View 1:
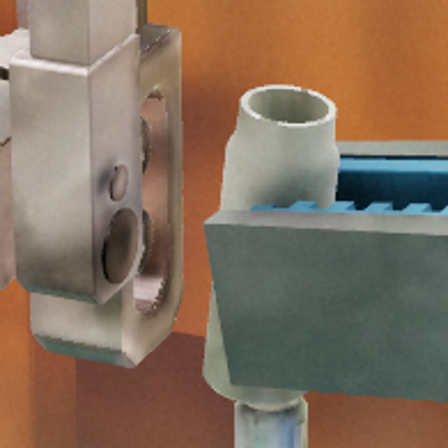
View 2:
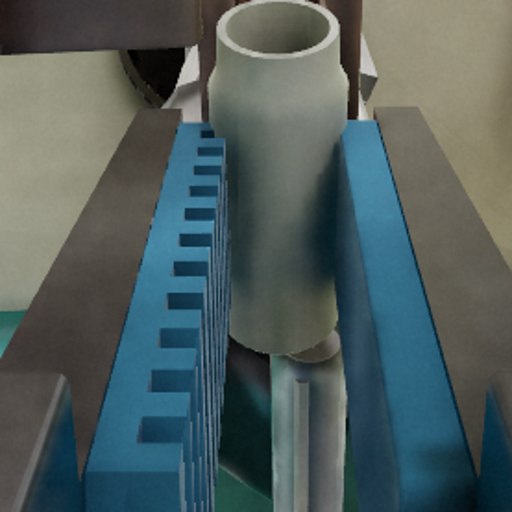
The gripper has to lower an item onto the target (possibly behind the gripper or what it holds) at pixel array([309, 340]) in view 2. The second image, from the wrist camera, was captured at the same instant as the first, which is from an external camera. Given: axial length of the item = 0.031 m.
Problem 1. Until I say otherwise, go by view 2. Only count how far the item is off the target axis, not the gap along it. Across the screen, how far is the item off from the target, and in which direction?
2.9 mm to the left
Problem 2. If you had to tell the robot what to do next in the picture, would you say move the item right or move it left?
I'd say move it right.
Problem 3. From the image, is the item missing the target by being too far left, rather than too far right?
Yes
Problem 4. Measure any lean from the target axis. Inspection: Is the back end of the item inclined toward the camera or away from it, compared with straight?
The back end is inclined 6° toward the camera.
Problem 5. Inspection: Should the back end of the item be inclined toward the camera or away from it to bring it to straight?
The back end should be inclined 6° away from the camera.
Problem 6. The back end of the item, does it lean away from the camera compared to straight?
No
